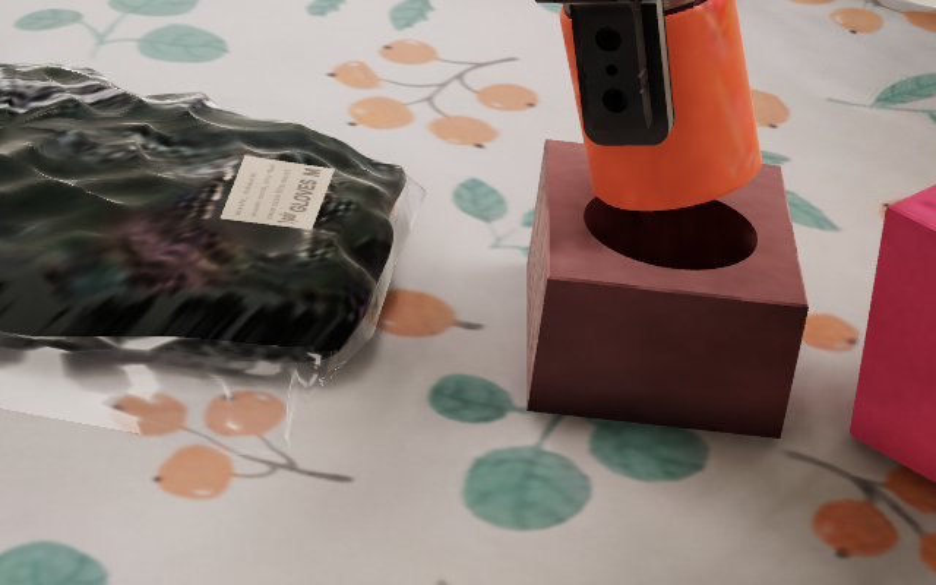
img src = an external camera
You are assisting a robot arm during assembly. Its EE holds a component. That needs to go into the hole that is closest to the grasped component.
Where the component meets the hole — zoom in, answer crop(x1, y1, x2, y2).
crop(540, 30, 870, 360)
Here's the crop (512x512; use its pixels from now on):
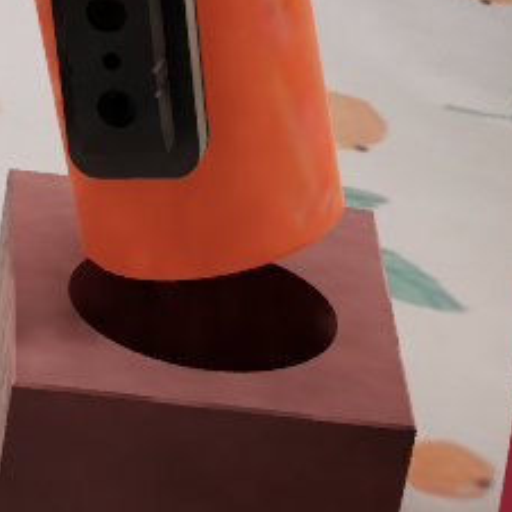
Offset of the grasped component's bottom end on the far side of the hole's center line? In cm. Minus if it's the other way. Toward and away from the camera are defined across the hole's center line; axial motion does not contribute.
1.06
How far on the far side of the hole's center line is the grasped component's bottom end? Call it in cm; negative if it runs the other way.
1.06
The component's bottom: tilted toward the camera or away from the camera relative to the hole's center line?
Toward
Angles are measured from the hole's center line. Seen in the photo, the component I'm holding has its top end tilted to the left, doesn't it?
Yes
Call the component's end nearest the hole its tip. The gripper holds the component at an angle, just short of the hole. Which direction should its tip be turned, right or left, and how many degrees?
Left, 19 degrees
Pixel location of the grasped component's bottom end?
(213, 228)
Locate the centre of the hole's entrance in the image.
(202, 304)
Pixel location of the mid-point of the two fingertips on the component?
(175, 81)
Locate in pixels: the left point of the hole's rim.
(68, 281)
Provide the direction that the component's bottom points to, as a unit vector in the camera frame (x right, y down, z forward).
[0.20, 0.90, 0.40]
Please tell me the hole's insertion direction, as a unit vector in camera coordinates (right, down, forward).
[-0.12, 0.86, 0.50]
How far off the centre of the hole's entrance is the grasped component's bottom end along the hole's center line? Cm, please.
0.91 cm
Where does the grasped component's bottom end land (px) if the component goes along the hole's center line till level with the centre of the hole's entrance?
(205, 275)
